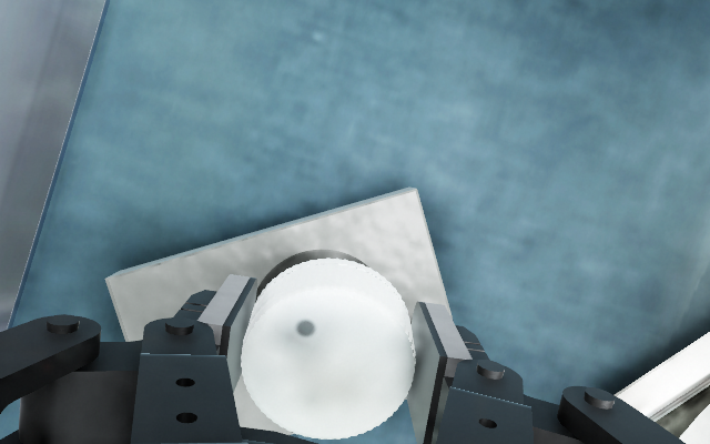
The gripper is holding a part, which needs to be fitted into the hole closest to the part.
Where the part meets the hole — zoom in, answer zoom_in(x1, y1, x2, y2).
zoom_in(180, 130, 480, 430)
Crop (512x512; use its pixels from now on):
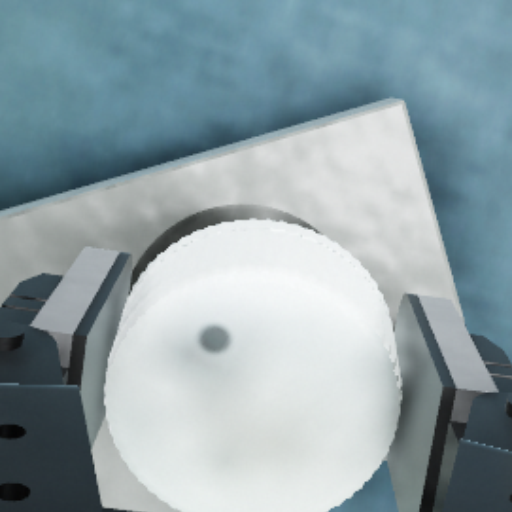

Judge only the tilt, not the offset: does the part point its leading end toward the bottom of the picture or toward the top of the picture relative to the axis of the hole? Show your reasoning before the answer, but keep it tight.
Leading end at (256, 343)
10 mm back along its center line: (254, 378)
If it were straight, that would be at (258, 362)
The difference has a component of 16.3 px toward the bottom of the picture
At about 6.96 px/mm, that's 16.3 / 6.96 = 2.3 mm
Its back end leans asin(2.3 / 10) = 13° that way, so its leading end points toward the top of the picture
So: Up

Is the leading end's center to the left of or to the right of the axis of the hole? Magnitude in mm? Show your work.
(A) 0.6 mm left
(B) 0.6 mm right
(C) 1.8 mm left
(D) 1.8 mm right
Leading end at (256, 343), hole at (241, 324)
Gap along the axis ≈ 23.3 mm
Pushed straight in, it lands at (252, 308)
Its miss has a component of 10.5 px right
Scale that way ≈ 5.81 px/mm
Offset = 10.5 / 5.81 = 1.8 mm
So: D

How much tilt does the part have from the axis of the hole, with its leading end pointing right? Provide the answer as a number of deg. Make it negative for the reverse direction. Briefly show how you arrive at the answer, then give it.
Leading end at (256, 343)
10 mm back along its center line: (254, 378)
If it were straight, that would be at (258, 362)
The difference has a component of 4.4 px left
At about 7.08 px/mm, that's 4.4 / 7.08 = 0.6 mm
Its back end leans asin(0.6 / 10) = 3° that way, so its leading end points right
So: 3

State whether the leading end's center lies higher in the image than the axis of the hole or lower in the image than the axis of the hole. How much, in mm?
Higher, 2.7 mm

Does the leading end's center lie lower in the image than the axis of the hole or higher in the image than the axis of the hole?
Higher
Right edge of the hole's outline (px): (362, 322)
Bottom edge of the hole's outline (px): (242, 443)
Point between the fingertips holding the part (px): (258, 349)
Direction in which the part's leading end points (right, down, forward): [-0.01, -0.32, 0.95]
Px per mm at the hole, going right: 5.8
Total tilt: 14°
